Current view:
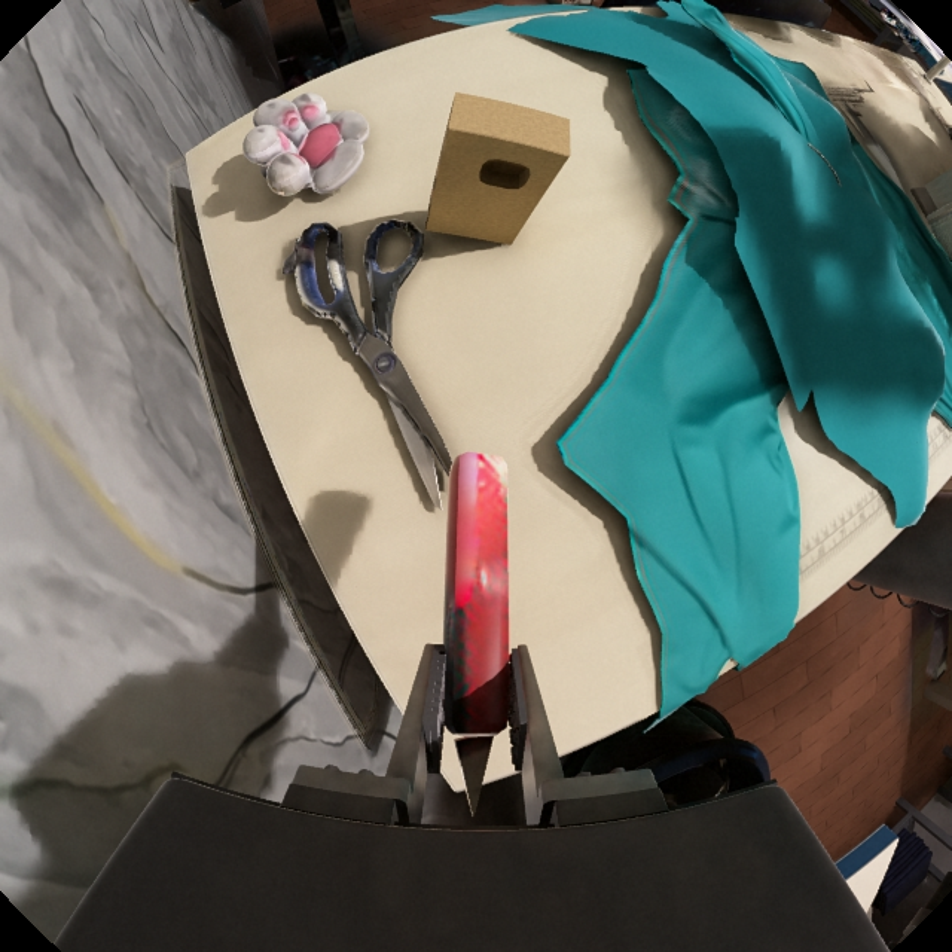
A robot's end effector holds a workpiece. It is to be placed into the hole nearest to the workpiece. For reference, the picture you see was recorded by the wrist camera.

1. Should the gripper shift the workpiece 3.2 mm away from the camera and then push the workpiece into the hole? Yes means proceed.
No. That move goes the wrong way. Swing the workpiece's rear end 4 deg left and 26 deg away from the camera, pivoting on its leading end. Move the workpiece 3.2 mm toward the camera. Then slide it straight in.
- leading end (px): [478, 459]
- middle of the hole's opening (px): [504, 175]
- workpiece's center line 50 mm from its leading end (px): [476, 584]
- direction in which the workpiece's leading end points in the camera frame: [0.01, -0.90, 0.43]
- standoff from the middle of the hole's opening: 133.5 mm
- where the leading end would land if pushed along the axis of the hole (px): [503, 179]
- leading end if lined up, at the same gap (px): [479, 459]
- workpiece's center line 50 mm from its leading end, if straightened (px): [467, 582]
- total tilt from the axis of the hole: 26 deg
